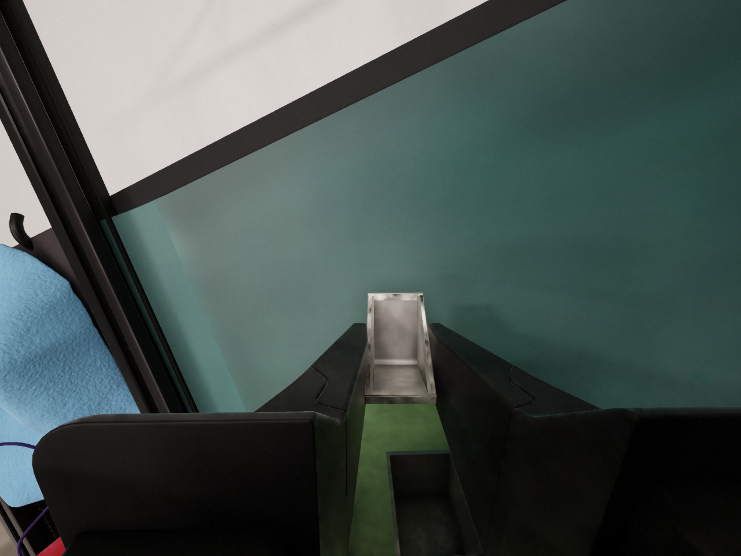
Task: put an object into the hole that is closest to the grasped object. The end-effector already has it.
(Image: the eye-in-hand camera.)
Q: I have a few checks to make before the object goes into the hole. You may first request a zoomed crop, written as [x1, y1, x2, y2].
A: [210, 96, 670, 556]
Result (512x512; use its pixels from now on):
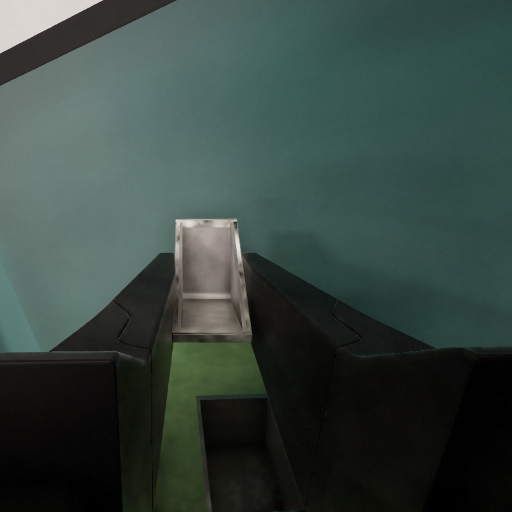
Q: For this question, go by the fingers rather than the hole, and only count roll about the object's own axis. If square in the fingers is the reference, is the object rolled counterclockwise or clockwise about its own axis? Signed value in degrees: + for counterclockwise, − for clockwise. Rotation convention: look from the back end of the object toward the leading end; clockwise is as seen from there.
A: -4
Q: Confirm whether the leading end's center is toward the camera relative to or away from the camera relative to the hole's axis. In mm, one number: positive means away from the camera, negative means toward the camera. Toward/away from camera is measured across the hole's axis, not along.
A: 15
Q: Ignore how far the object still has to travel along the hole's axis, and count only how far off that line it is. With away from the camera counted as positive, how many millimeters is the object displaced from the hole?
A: 15 mm
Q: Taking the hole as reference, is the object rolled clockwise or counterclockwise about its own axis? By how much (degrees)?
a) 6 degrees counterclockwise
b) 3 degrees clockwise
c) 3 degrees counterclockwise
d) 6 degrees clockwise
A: b
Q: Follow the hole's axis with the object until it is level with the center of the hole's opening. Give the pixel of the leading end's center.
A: (209, 399)
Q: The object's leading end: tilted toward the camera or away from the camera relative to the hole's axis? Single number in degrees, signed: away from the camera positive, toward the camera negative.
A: -12
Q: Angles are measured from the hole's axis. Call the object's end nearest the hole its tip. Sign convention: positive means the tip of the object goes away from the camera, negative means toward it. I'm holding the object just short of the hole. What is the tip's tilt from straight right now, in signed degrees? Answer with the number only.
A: -12
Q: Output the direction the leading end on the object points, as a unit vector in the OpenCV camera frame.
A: [0.01, 1.00, 0.01]
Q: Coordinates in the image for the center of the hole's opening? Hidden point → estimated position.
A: (244, 445)
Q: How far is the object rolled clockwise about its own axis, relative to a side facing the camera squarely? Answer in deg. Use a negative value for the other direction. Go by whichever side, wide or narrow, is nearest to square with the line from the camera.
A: -3
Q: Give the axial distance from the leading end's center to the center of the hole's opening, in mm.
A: 24
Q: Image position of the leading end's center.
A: (208, 322)
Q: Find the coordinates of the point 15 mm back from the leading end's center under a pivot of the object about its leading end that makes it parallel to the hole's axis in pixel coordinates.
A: (208, 271)
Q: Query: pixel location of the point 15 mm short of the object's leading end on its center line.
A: (208, 267)
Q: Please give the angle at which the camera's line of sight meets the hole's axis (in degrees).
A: 45
